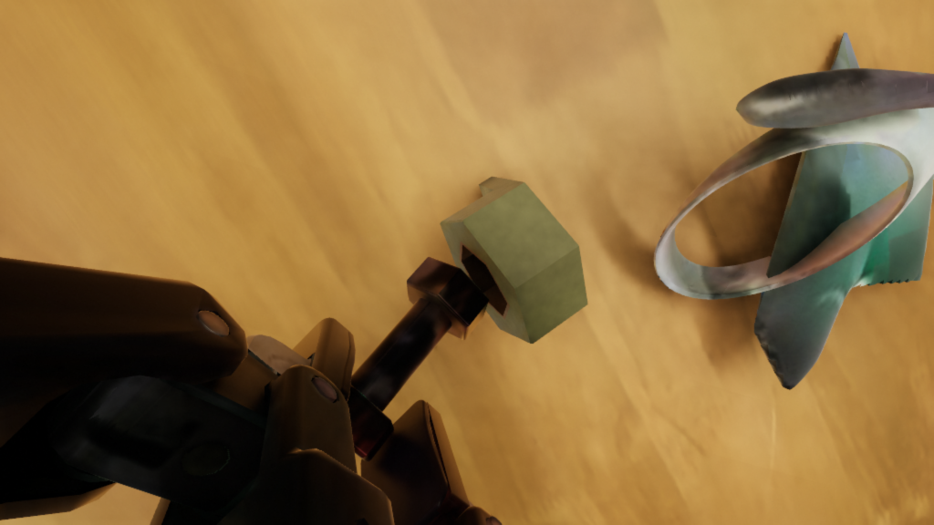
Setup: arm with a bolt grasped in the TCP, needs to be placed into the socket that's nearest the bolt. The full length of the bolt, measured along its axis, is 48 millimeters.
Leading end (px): (459, 284)
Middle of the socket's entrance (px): (483, 281)
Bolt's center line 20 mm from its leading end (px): (411, 340)
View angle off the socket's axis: 75°
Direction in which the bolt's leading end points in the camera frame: [0.60, -0.70, 0.40]
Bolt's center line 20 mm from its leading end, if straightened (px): (395, 325)
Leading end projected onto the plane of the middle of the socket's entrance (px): (480, 270)
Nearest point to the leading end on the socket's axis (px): (462, 294)

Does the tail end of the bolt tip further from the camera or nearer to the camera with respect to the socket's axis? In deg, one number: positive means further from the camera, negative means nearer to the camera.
-10

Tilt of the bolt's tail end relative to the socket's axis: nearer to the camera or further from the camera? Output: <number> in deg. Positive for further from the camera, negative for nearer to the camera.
-10

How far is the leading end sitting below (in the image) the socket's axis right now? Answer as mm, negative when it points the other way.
-2.9

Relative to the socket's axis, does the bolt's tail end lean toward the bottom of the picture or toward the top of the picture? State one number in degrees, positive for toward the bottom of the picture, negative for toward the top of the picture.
16

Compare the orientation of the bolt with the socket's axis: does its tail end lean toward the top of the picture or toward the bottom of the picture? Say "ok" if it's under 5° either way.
Down

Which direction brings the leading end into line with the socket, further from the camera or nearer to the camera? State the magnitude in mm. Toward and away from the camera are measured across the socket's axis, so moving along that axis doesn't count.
Further, 3.9 mm

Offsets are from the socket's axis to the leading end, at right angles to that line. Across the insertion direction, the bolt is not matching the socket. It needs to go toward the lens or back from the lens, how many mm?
Back from the lens, 3.9 mm.
